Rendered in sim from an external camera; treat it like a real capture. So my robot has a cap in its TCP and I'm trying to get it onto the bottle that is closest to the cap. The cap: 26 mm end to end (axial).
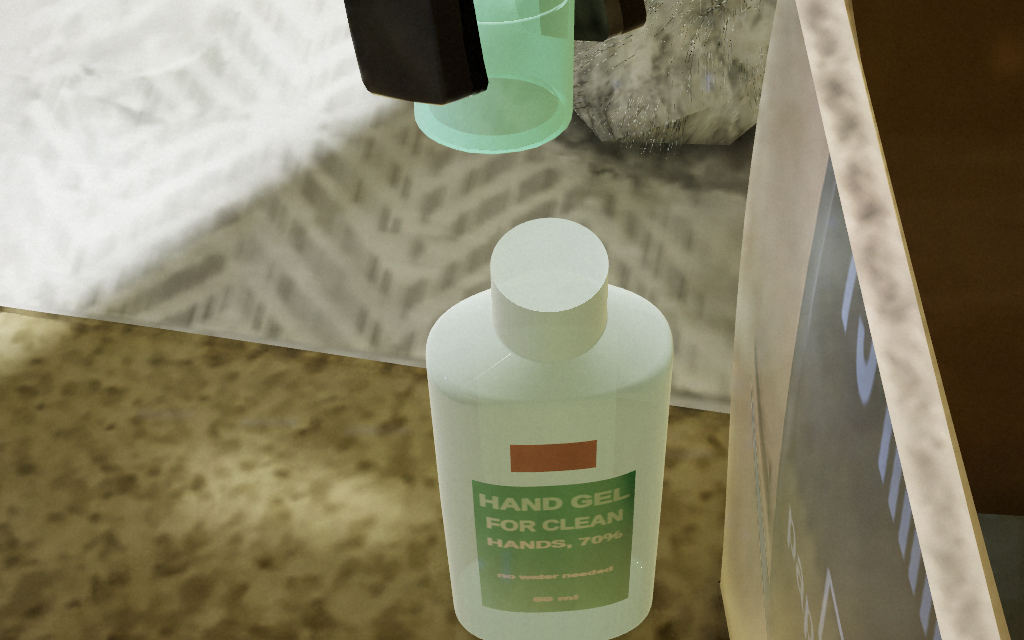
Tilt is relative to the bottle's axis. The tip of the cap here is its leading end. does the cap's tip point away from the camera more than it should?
no
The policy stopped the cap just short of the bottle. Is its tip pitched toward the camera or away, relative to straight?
Its tip is pitched toward the camera.
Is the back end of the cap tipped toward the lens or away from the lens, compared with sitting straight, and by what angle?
Away from the lens, 19°
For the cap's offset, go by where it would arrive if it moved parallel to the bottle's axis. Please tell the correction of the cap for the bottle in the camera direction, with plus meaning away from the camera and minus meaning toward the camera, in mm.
-9.5 mm
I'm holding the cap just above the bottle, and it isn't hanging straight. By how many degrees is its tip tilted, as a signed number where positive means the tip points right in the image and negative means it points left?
-2°
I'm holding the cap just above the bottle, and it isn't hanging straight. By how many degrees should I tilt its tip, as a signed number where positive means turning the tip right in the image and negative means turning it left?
2°
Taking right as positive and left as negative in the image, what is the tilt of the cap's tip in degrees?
-2°
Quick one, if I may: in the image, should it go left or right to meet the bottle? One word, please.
right
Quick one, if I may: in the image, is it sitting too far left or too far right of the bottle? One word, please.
left
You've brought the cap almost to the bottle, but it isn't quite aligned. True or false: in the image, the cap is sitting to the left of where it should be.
True
